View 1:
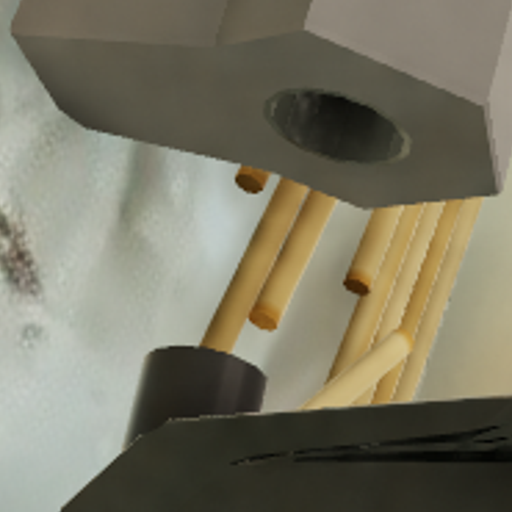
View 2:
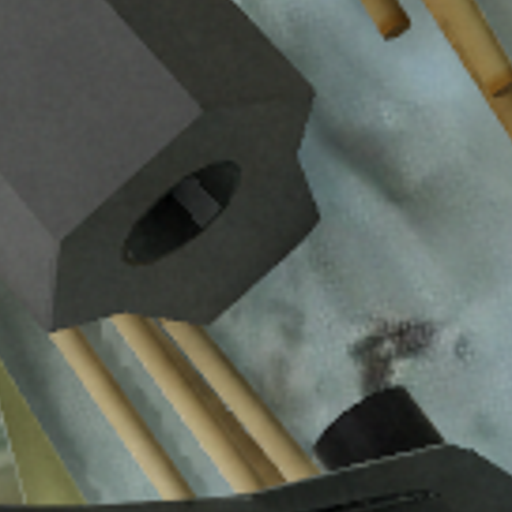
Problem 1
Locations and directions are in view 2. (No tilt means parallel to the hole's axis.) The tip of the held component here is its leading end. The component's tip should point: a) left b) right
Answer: a
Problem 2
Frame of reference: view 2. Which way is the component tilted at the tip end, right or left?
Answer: Right
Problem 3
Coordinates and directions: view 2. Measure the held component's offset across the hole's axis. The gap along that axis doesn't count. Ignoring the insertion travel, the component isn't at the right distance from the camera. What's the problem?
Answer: It's too far from the camera.
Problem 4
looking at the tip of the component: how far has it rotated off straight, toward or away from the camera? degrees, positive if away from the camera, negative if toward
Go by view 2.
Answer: +6.1°
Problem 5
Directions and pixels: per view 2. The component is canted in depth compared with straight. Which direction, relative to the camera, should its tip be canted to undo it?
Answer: Toward the camera
